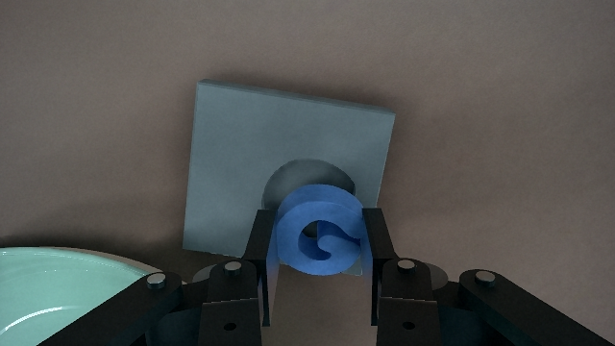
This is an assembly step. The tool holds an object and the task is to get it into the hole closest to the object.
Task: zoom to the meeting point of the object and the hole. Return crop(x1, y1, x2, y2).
crop(220, 90, 440, 310)
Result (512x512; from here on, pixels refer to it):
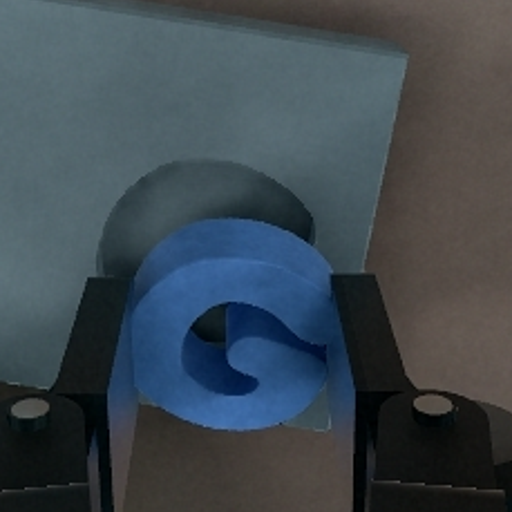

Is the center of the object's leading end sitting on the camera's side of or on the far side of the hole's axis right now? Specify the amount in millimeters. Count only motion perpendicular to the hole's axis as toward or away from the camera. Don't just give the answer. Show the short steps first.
Leading end at (231,300), hole at (206,258)
Gap along the axis ≈ 6.9 mm
Pushed straight in, it lands at (231,284)
Its miss has a component of 24.6 px away from the camera
Scale that way ≈ 5.79 px/mm
Offset = 24.6 / 5.79 = 4.2 mm
Answer: Far side, 4.2 mm

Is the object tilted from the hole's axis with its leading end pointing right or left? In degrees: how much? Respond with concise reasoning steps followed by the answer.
Leading end at (231,300)
10 mm back along its center line: (231,338)
If it were straight, that would be at (231,326)
The difference has a component of 1.2 px right
At about 6.75 px/mm, that's 1.2 / 6.75 = 0.2 mm
Its back end leans asin(0.2 / 10) = 1° that way, so its leading end points left
Answer: Left, 1°

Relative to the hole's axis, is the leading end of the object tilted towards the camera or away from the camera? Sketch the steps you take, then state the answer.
Leading end at (231,300)
10 mm back along its center line: (231,338)
If it were straight, that would be at (231,326)
The difference has a component of 12.6 px away from the camera
At about 6.22 px/mm, that's 12.6 / 6.22 = 2.0 mm
Its back end leans asin(2.0 / 10) = 12° that way, so its leading end points towards the camera
Answer: Towards

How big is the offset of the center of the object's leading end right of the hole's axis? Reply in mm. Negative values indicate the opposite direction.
4.2

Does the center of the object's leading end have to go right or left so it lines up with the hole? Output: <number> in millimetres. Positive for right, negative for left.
-4.2

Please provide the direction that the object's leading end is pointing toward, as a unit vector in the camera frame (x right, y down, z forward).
[0.02, -0.47, 0.88]

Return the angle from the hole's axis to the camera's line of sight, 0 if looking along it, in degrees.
20°

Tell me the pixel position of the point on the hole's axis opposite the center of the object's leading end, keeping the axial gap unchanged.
(205,273)
